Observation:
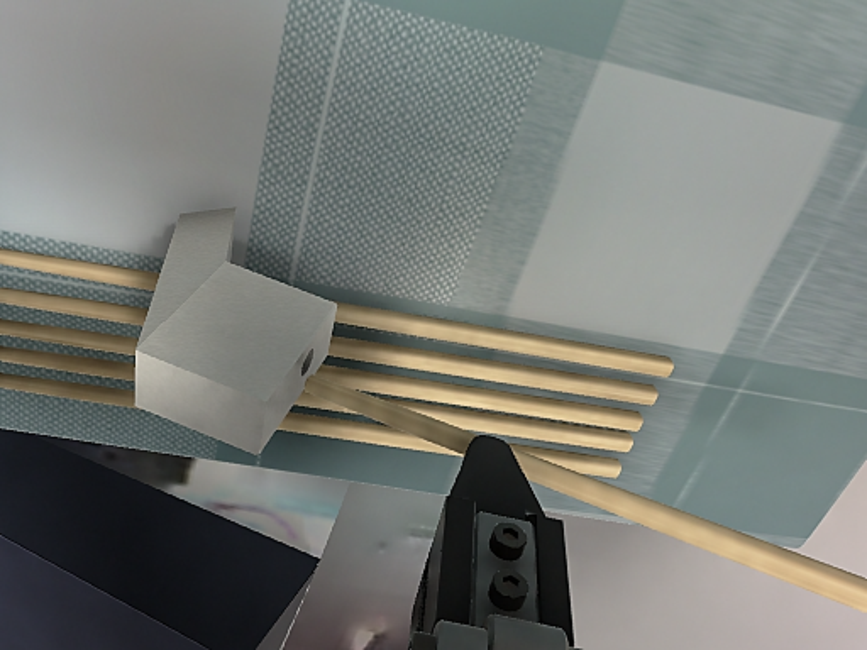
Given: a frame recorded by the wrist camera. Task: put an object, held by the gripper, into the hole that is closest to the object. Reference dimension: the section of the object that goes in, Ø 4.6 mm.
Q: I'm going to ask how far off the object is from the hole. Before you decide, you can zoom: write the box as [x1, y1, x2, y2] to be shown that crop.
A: [250, 290, 440, 480]
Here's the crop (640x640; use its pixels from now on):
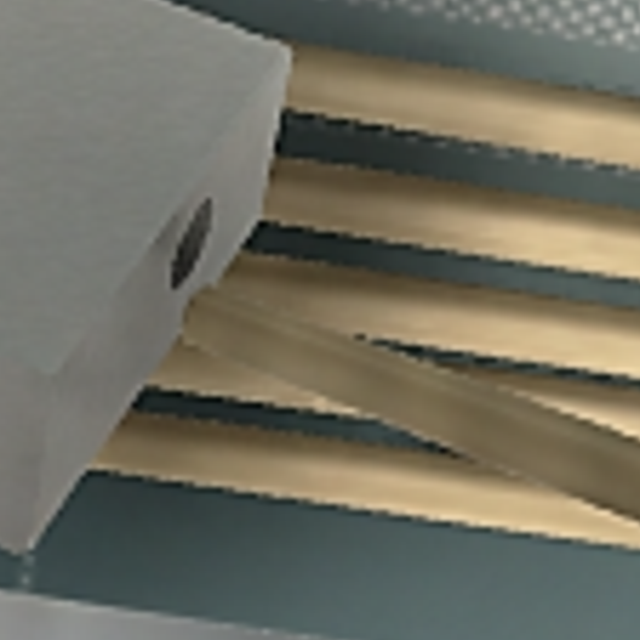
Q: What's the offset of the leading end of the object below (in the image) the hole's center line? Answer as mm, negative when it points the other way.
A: 4.1
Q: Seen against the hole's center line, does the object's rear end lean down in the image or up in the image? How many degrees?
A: up, 1°
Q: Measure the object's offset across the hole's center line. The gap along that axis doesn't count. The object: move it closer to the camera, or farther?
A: Farther
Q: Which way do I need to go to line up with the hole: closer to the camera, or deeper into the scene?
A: Deeper into the scene.
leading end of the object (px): [189, 310]
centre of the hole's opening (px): [192, 244]
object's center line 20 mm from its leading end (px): [474, 418]
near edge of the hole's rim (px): [181, 239]
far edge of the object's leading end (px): [197, 313]
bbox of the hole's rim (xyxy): [170, 198, 213, 289]
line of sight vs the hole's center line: 77°
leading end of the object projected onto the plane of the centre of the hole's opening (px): [159, 299]
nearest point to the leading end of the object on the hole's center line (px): [221, 255]
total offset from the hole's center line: 5.0 mm
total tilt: 4°
